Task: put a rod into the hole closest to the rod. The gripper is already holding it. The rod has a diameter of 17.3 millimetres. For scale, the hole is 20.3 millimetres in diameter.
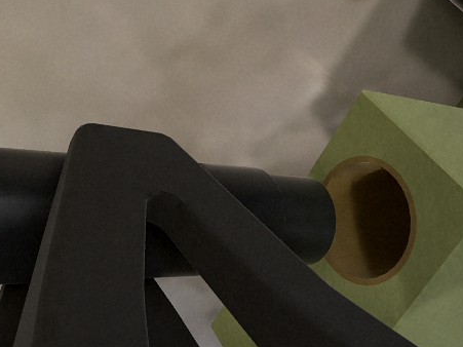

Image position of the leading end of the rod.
[305, 220]
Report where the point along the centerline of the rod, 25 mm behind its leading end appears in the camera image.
[188, 218]
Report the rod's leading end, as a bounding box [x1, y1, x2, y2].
[277, 177, 336, 265]
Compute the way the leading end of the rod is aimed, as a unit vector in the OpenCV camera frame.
[0.77, 0.14, 0.62]
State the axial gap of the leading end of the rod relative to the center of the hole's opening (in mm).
7.8
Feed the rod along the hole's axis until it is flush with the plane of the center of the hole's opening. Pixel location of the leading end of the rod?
[333, 220]
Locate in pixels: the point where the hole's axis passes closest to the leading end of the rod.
[333, 219]
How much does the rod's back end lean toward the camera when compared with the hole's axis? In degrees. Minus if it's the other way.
-4
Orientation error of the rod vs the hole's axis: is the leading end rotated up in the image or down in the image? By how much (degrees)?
1° down
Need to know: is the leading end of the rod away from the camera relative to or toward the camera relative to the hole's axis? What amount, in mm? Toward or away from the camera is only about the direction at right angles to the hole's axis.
6.5 mm away
